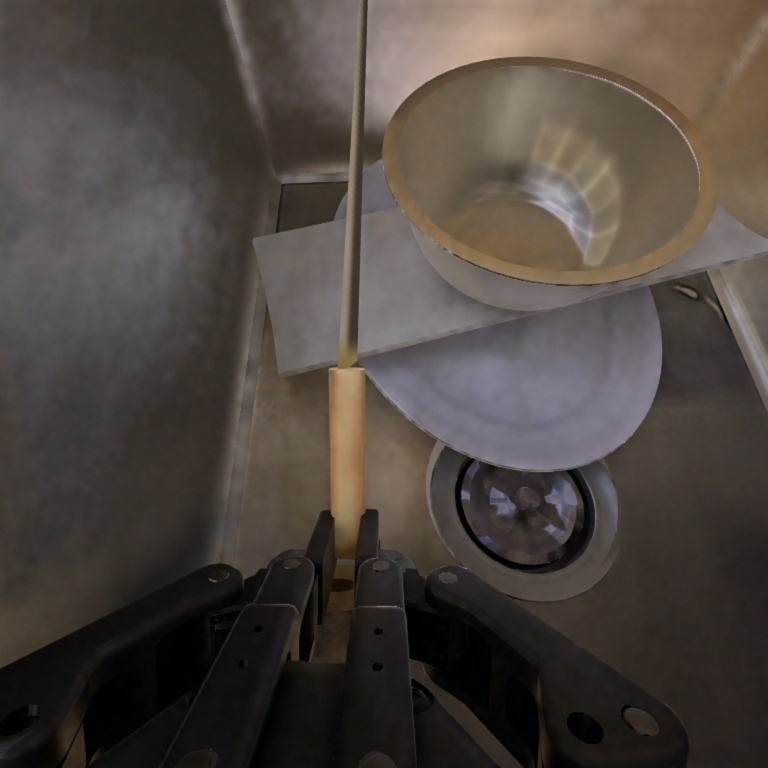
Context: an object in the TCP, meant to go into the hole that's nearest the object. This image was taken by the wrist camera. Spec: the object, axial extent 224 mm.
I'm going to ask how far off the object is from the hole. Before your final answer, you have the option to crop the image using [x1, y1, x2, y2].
[220, 460, 440, 680]
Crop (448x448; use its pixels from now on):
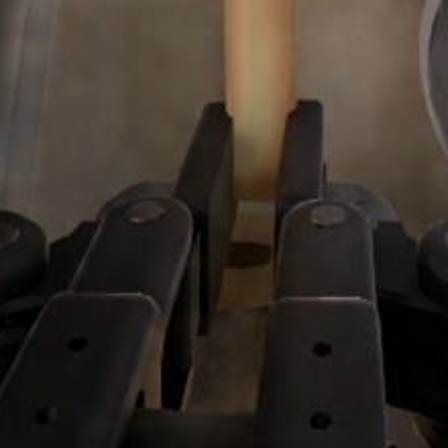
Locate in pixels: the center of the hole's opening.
[232, 254]
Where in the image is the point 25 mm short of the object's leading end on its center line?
[264, 61]
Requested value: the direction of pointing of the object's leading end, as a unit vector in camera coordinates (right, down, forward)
[-0.03, 0.99, 0.15]
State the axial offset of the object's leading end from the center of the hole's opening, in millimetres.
11 mm
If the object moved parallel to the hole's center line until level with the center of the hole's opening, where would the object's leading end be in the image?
[261, 247]
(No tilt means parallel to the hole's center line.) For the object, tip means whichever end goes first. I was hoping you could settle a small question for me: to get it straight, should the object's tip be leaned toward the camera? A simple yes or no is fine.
Yes
